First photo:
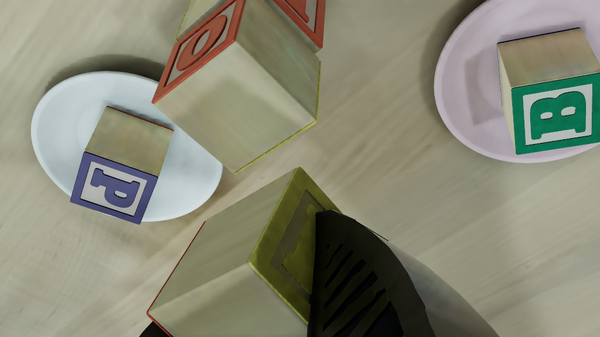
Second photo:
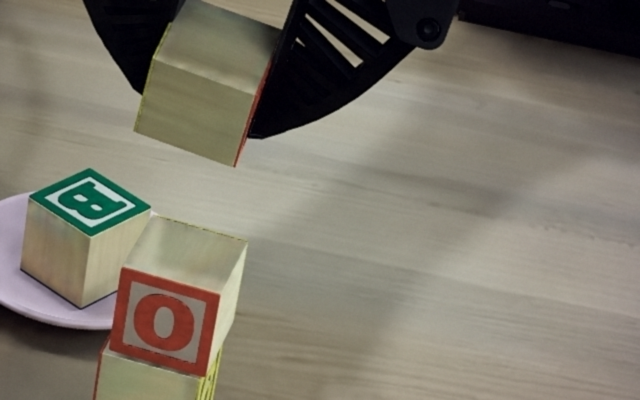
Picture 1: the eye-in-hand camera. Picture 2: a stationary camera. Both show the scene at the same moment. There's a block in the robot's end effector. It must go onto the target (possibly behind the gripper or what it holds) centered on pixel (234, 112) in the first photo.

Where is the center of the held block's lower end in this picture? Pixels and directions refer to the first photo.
[293, 240]
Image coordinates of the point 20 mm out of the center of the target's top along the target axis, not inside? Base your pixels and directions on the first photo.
[222, 164]
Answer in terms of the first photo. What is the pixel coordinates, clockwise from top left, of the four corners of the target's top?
[149, 103], [233, 38], [318, 122], [234, 176]
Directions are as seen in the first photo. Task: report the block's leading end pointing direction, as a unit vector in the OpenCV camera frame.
[0.29, -0.57, 0.77]
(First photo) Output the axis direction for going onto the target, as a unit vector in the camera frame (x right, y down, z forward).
[0.06, -0.65, 0.76]
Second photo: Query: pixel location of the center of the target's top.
[185, 253]
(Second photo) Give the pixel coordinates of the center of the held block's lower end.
[198, 117]
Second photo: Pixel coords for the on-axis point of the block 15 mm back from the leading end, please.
[209, 79]
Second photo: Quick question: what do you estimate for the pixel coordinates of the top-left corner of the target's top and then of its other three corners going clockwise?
[152, 212], [249, 240], [220, 295], [120, 267]
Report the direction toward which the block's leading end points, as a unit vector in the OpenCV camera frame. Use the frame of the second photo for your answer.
[-0.24, 0.67, 0.70]
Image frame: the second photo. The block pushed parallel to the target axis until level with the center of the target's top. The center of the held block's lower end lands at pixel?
[182, 215]
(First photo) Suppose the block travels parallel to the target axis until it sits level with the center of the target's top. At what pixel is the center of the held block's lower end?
[302, 145]
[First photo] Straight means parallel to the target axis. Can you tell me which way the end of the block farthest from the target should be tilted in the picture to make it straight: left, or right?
Right
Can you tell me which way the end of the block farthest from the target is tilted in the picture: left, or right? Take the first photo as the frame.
Left
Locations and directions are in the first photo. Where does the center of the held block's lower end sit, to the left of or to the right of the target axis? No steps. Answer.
right
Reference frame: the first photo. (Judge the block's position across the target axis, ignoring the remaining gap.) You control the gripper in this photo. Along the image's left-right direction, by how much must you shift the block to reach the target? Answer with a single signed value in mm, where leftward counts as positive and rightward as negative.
+18.2 mm
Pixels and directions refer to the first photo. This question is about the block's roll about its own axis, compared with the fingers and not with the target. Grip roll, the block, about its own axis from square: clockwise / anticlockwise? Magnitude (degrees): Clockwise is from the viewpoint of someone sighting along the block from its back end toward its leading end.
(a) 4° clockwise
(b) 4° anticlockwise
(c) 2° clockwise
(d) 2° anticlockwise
d
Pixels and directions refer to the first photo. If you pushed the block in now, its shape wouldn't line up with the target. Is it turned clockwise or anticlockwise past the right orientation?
It's turned anticlockwise past it.
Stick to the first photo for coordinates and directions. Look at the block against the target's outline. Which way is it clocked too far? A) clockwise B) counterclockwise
B
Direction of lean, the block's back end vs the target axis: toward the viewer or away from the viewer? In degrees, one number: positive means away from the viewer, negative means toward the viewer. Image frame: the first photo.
-2
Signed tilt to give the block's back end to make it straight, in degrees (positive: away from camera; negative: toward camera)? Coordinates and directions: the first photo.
+2°
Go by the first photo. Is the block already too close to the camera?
No
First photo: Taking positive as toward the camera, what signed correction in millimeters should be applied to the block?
+6.9 mm
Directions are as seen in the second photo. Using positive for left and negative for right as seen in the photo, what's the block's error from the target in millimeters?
+2.8 mm
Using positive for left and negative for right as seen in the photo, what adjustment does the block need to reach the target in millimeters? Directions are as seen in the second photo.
-2.8 mm
